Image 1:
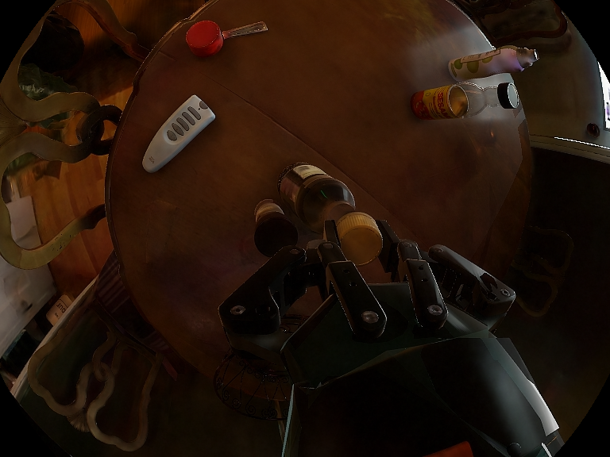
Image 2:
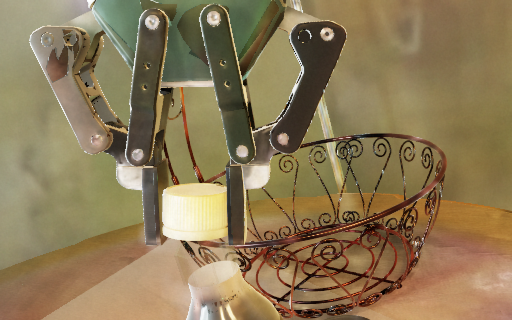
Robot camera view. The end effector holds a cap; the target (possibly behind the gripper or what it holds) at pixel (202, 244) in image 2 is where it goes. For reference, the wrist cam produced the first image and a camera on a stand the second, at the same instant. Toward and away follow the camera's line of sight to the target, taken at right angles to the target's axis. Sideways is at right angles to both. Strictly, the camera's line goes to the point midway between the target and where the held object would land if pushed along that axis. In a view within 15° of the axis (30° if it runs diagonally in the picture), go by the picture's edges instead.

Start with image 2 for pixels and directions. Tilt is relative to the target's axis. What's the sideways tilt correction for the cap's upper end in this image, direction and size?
Left, 17°

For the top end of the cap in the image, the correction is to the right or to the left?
left

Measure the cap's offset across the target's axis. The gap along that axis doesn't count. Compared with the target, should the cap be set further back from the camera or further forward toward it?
Further forward

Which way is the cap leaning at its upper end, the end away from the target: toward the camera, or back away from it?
Back away from it

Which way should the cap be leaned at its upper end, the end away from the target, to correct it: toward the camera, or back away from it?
Toward the camera
